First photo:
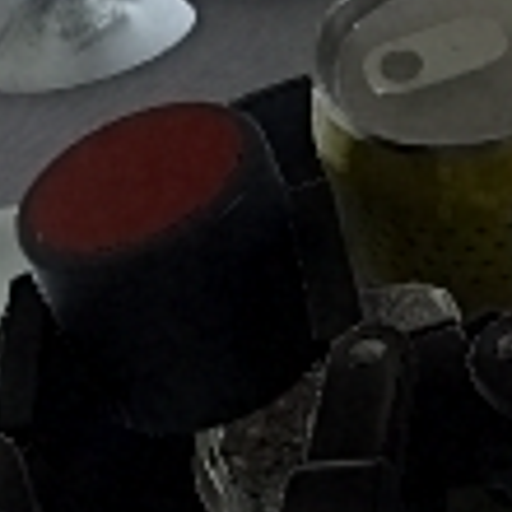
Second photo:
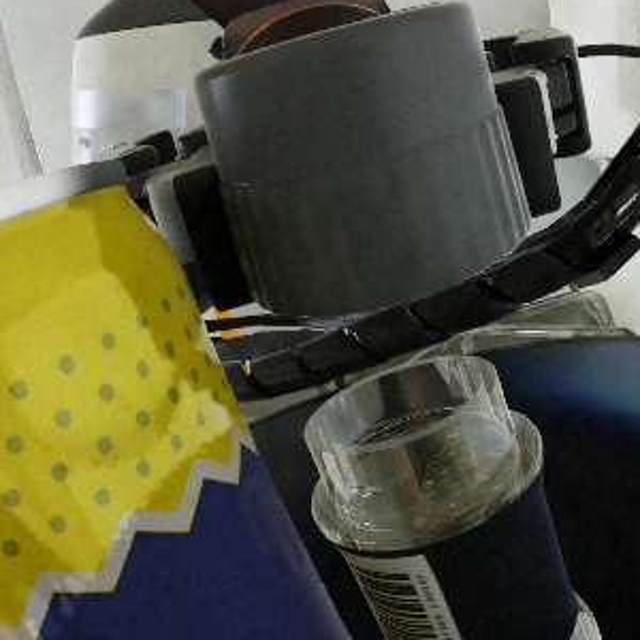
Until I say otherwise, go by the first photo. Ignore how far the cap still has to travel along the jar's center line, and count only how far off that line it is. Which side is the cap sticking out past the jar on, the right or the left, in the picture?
left
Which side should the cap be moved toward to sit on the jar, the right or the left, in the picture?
right
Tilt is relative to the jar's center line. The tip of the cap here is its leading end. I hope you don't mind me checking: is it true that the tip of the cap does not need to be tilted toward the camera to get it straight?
Yes
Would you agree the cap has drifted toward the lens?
No
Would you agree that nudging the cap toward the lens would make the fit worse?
No
